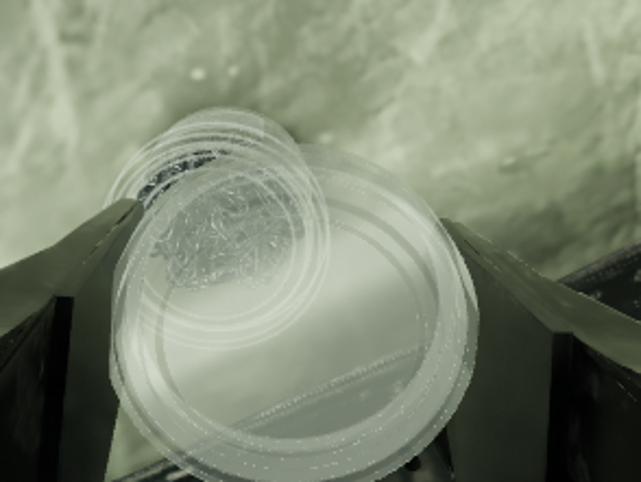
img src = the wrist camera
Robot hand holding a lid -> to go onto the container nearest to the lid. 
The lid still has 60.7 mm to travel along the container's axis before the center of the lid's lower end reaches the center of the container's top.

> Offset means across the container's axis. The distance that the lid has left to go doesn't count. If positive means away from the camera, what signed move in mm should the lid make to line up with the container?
+14 mm

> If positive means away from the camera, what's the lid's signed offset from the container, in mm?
-14 mm

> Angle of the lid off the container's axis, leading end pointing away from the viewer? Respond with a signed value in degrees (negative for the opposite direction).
0.4

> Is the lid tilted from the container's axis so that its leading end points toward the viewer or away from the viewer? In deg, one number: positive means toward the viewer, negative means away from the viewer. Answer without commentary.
-0.4
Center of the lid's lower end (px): (289, 310)
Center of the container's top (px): (214, 247)
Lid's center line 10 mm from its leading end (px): (290, 338)
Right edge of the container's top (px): (309, 256)
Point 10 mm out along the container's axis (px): (210, 262)
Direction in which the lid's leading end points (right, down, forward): [0.00, -0.30, 0.95]
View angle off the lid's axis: 26.0 deg
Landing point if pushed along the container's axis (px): (285, 200)
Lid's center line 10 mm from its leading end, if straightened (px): (290, 338)
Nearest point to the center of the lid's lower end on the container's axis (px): (186, 374)
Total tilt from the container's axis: 0.4 deg
